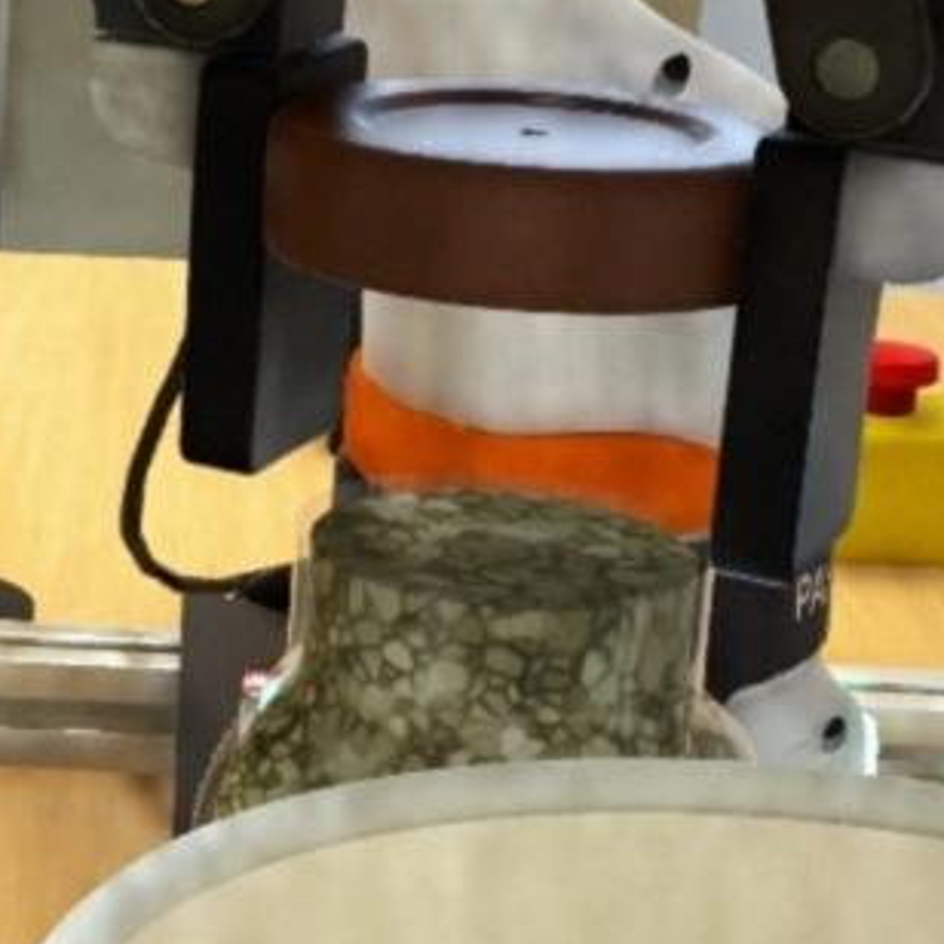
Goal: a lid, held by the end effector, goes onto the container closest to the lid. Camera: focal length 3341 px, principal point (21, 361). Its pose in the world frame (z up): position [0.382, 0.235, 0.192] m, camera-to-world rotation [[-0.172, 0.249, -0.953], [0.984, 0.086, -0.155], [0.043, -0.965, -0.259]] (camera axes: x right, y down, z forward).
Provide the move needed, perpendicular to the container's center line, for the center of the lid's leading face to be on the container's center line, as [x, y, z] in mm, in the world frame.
[-2.2, 0.2, 0.0]

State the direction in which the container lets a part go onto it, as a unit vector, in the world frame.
[0.00, 0.00, -1.00]

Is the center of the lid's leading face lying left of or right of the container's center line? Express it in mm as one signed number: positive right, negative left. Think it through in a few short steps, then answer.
Leading end at (523, 256), container at (503, 531)
Gap along the axis ≈ 25.5 mm
Pushed straight on, it lands at (500, 538)
Its miss has a component of 2.5 px left
Scale that way ≈ 11.47 px/mm
Offset = 2.5 / 11.47 = 0.2 mm
=> -0.2

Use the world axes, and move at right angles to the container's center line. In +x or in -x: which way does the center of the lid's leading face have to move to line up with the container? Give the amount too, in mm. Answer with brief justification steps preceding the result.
Move right ≈ 0.2 mm, along [-0.01, 1.00, 0.00]
Move away from the camera ≈ 2.2 mm, along [-1.00, -0.01, 0.00]
x: 0.2 × -0.01 + 2.2 × -1.0 = -2.2 mm
=> 2.2 mm -x

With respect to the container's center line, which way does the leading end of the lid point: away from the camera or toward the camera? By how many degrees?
1° toward
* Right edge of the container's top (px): (716, 550)
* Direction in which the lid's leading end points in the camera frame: [-0.04, 0.97, 0.24]
